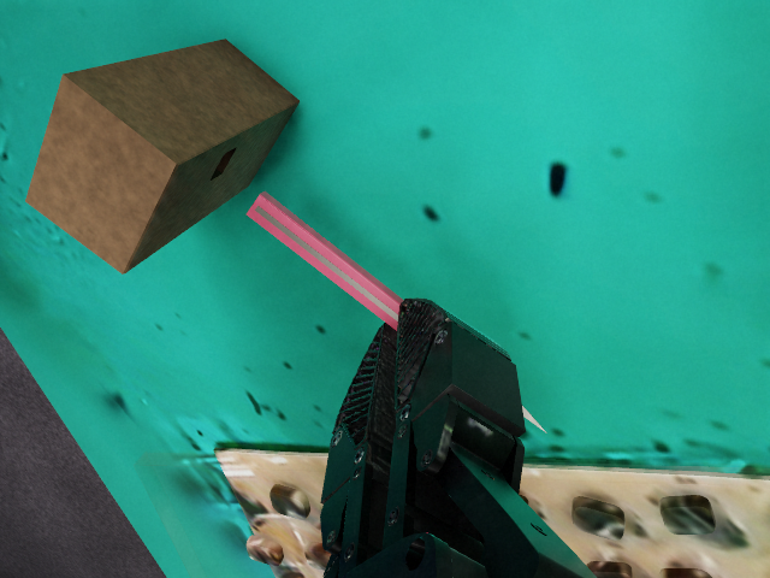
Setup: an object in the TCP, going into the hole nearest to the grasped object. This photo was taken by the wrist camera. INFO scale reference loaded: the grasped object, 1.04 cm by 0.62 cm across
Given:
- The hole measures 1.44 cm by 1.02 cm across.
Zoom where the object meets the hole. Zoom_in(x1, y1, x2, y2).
zoom_in(160, 120, 340, 300)
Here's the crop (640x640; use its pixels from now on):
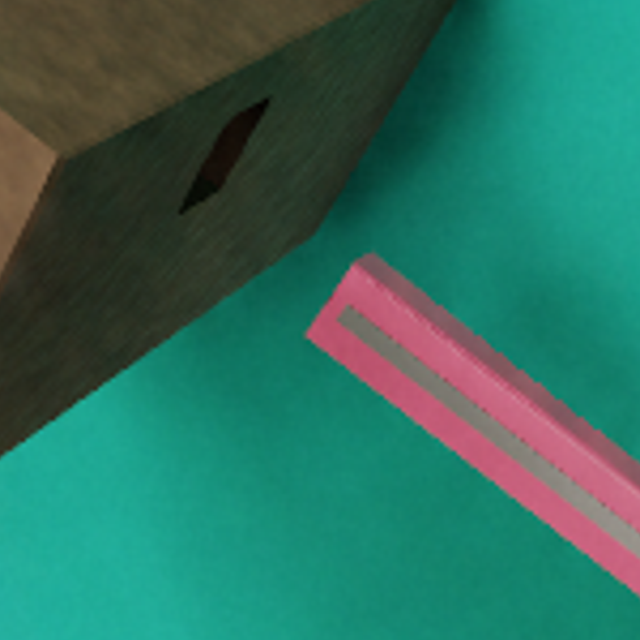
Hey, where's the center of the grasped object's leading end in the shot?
(336, 293)
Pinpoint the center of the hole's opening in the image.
(223, 156)
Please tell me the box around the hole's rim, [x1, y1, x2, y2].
[172, 93, 274, 219]
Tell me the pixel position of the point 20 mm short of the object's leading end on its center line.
(484, 409)
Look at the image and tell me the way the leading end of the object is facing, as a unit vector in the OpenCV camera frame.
[-0.78, -0.61, -0.12]
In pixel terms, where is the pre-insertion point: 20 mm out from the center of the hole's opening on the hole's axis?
(370, 274)
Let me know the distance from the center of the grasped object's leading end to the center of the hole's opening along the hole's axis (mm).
19.1
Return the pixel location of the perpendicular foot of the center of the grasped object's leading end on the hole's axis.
(363, 269)
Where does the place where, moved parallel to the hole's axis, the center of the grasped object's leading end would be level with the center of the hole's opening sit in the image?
(194, 179)
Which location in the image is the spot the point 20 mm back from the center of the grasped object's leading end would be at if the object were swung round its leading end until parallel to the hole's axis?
(483, 410)
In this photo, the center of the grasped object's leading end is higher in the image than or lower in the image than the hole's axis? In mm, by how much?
3.9 mm lower
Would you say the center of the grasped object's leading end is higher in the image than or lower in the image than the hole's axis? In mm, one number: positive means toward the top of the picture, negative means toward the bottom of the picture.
-3.9
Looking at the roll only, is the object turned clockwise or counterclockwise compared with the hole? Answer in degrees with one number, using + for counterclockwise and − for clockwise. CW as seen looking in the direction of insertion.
-12
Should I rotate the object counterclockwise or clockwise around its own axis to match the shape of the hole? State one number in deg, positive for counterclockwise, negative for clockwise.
+12
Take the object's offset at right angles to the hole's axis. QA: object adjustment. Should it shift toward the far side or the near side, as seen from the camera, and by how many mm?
Far side, 3.6 mm
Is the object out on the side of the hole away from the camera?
No
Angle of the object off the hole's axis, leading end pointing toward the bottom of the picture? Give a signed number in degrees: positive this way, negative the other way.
+1
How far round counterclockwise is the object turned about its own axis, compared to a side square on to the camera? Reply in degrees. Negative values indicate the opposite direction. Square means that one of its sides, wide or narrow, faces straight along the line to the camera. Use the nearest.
+23
